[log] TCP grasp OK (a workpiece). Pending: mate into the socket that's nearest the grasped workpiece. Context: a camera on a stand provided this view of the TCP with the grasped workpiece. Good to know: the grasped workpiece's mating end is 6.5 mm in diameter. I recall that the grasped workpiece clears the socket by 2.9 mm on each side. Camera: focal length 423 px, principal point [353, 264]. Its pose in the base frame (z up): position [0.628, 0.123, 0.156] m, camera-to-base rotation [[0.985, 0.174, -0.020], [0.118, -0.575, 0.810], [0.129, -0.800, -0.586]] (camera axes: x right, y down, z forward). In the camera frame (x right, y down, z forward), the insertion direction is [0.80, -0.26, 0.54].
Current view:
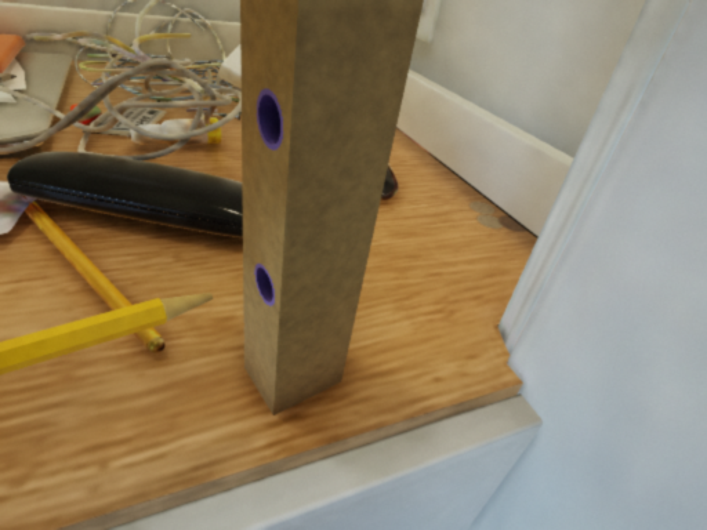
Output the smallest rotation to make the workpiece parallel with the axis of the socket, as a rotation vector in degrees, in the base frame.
[1, -1, -1]
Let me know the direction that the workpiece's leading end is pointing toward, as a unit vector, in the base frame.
[0.73, 0.69, -0.03]
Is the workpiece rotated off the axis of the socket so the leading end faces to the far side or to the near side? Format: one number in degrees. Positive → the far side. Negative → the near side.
1
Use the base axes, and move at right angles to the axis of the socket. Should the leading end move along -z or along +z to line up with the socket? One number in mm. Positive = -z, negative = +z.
2
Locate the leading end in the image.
[211, 295]
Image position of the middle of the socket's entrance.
[264, 284]
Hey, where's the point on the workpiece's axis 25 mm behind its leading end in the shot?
[123, 321]
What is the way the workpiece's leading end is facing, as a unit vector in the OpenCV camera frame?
[0.79, -0.25, 0.56]
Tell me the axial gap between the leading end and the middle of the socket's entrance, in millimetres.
18 mm
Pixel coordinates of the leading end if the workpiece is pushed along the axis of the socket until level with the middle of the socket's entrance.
[264, 279]
